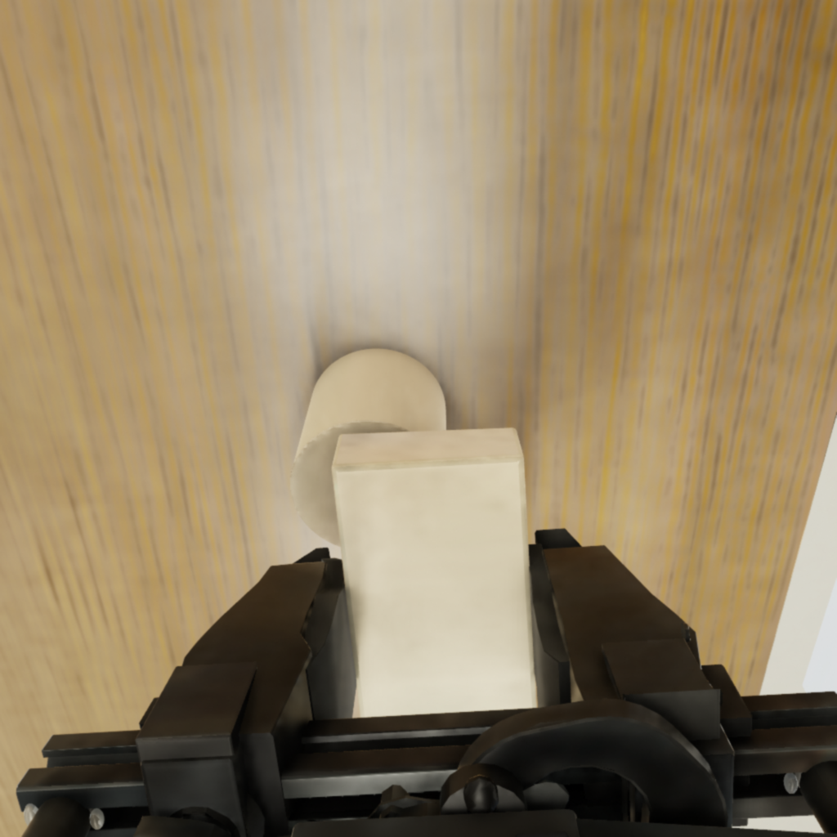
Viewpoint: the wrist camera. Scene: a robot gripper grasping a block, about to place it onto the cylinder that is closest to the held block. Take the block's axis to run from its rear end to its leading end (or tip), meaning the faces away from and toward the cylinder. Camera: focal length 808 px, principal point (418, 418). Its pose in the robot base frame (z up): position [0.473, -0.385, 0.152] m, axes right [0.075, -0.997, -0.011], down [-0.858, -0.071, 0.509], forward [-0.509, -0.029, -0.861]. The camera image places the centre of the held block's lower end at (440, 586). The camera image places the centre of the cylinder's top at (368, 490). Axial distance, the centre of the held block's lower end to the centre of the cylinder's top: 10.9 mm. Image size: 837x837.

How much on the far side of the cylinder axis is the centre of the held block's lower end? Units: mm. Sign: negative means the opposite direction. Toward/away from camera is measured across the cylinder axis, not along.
+12.9
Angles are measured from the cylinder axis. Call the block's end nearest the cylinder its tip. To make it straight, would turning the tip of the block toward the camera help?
Yes
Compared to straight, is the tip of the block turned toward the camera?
No
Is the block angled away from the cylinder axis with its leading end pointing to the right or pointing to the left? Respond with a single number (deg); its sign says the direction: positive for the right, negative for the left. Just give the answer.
+1
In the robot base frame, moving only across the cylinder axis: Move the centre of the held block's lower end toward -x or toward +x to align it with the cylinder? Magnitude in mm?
+x, 12.4 mm
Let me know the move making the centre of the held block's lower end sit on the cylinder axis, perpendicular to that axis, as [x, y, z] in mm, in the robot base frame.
[12.4, 14.4, 0.0]
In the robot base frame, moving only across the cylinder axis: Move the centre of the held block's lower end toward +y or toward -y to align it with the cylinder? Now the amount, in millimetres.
+y, 14.4 mm
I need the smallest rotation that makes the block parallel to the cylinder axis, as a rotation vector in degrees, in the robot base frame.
[2, -12, 0]
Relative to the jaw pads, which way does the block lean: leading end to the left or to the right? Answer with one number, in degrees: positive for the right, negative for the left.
0
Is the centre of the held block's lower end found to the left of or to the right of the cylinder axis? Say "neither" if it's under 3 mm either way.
Right
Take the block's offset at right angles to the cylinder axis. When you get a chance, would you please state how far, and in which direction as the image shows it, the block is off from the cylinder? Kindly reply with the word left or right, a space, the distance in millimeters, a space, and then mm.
right 14.0 mm
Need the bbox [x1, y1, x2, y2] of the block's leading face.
[338, 422, 531, 730]
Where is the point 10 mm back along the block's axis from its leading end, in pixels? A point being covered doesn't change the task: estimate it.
(440, 617)
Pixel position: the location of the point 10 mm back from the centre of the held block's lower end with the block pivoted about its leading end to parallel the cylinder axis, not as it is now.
(441, 627)
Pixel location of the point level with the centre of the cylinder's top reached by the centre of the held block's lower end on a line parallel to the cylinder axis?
(440, 547)
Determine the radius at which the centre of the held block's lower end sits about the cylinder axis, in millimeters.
19.0 mm
